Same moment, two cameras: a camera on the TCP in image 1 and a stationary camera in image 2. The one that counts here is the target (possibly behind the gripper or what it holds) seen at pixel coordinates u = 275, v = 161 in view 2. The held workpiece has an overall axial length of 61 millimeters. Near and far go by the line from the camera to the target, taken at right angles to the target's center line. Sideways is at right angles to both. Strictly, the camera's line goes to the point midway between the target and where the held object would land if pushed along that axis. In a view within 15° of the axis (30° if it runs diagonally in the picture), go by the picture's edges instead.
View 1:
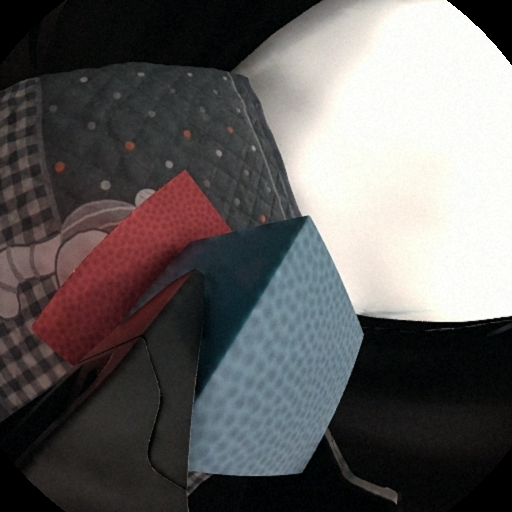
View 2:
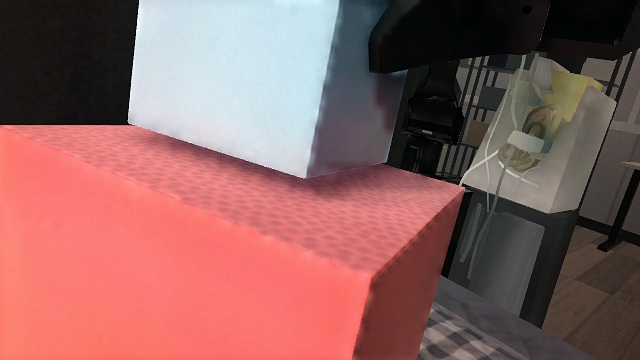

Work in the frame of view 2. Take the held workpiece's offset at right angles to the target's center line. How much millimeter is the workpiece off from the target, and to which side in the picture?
2.2 mm to the left
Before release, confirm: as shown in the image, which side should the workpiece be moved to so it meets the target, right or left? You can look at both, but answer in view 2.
Right
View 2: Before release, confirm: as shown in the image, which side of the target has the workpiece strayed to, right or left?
Left
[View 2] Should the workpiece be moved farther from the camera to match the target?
No
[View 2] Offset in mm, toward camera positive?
-7.6 mm
